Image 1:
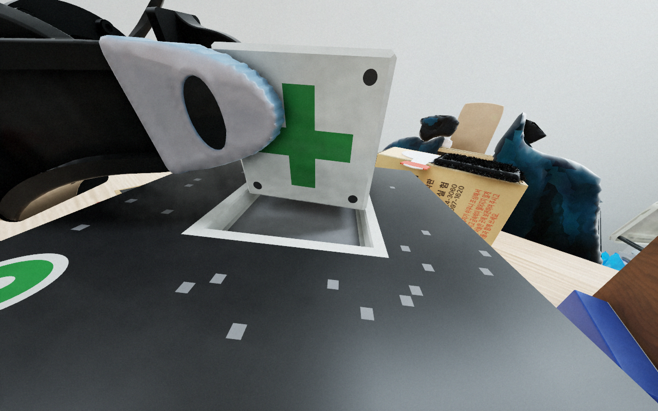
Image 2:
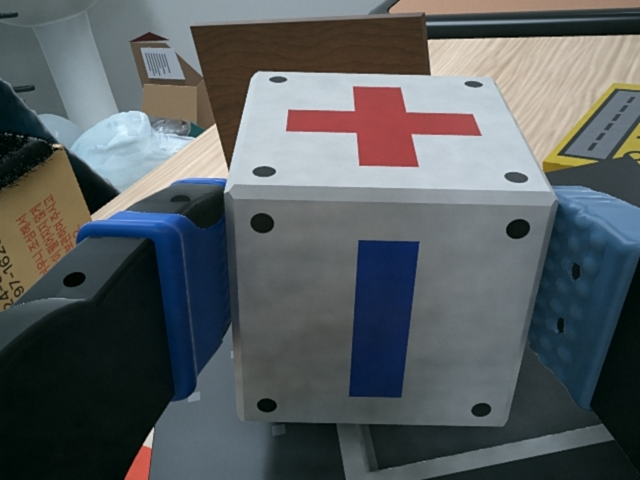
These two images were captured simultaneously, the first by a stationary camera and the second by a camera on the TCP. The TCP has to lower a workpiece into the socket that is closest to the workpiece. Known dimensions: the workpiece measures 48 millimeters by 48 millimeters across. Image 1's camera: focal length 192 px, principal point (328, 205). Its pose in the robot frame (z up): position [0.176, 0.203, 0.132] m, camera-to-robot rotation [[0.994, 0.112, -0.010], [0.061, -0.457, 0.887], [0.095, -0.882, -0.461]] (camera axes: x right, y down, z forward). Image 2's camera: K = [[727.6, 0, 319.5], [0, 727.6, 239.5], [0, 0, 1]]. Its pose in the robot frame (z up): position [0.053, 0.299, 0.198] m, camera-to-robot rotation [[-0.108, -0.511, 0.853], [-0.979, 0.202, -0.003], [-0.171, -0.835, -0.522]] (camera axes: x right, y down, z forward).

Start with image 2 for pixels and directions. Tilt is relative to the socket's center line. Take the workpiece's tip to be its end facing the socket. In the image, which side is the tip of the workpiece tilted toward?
Left

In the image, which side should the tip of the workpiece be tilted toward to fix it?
Right

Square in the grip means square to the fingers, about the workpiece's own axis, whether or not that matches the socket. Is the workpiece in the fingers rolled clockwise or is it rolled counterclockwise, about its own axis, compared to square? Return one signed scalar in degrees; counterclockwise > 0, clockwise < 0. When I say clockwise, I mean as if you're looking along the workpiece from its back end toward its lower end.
1

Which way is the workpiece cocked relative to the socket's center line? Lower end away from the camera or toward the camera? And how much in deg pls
1° away

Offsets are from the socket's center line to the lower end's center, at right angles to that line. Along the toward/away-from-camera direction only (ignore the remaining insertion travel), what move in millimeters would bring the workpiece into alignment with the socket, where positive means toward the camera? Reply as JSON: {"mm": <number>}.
{"mm": 1.1}

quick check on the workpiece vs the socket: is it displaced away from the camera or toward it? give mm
away from the camera, 1.1 mm

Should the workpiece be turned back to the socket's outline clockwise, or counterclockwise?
counterclockwise

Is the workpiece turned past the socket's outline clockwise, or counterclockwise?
clockwise
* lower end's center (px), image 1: (318, 174)
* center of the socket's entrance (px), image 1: (303, 200)
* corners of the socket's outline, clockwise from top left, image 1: (204, 227), (264, 174), (359, 185), (372, 246)
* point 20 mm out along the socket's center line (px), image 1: (305, 151)
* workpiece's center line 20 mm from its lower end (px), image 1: (318, 133)
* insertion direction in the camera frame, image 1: [-0.09, 0.88, 0.46]
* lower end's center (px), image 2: (366, 339)
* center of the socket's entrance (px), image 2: (468, 350)
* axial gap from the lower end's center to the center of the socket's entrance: 5.0 mm
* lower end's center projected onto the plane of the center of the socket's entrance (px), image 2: (369, 358)
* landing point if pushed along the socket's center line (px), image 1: (317, 184)
